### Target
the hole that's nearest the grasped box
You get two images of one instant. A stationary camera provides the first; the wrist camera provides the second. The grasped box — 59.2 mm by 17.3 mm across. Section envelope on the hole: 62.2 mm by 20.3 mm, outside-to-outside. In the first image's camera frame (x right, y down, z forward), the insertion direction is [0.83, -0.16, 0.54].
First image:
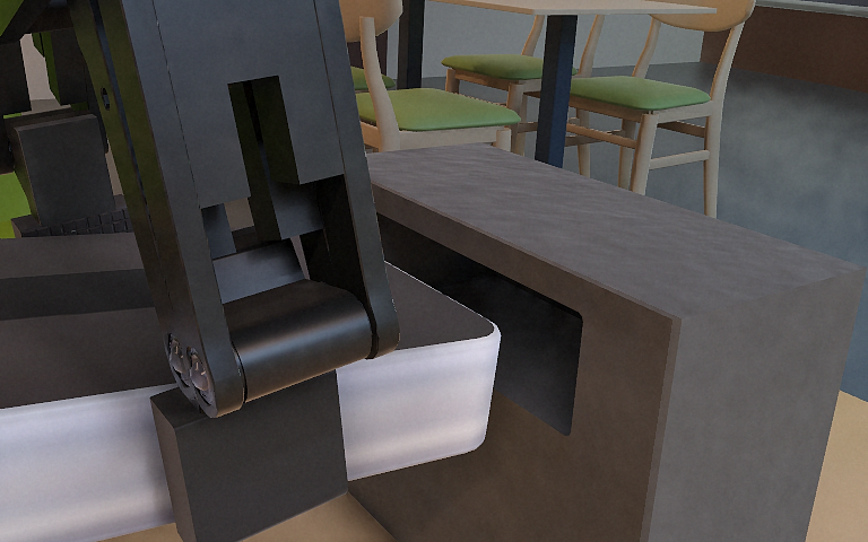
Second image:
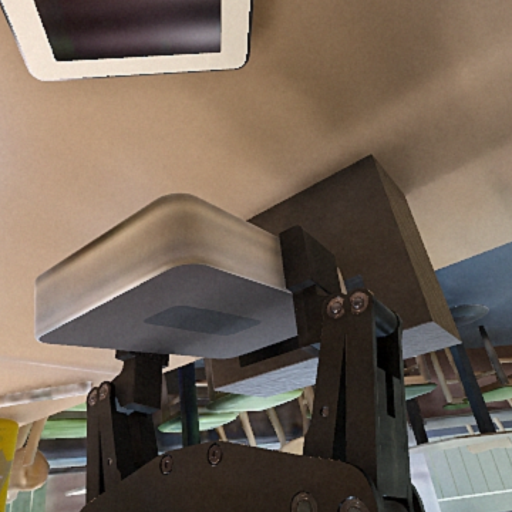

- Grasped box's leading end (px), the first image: [399, 319]
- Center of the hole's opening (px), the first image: [453, 307]
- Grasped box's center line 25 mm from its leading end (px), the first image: [260, 336]
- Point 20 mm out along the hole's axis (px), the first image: [352, 329]
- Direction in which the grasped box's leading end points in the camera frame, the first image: [0.82, -0.07, 0.57]
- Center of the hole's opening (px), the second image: [297, 323]
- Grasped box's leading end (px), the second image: [282, 317]
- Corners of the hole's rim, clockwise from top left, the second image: [234, 324], [360, 273], [375, 323], [240, 368]
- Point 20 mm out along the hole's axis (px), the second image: [270, 312]
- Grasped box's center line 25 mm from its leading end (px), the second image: [245, 308]
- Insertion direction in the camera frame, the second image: [0.61, 0.31, 0.72]
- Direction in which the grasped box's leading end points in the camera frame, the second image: [0.60, 0.23, 0.76]
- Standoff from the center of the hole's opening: 11.0 mm
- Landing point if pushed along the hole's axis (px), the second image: [297, 323]
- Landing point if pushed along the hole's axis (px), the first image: [453, 307]
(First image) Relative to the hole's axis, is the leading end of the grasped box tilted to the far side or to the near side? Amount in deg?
3° to the far side
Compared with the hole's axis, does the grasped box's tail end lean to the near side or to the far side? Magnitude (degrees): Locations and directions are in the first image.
3° to the near side
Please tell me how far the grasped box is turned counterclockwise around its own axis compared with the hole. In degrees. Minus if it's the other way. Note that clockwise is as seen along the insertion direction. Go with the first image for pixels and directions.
0
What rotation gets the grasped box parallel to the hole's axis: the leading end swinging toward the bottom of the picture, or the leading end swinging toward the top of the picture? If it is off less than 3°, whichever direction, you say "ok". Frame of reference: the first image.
Up
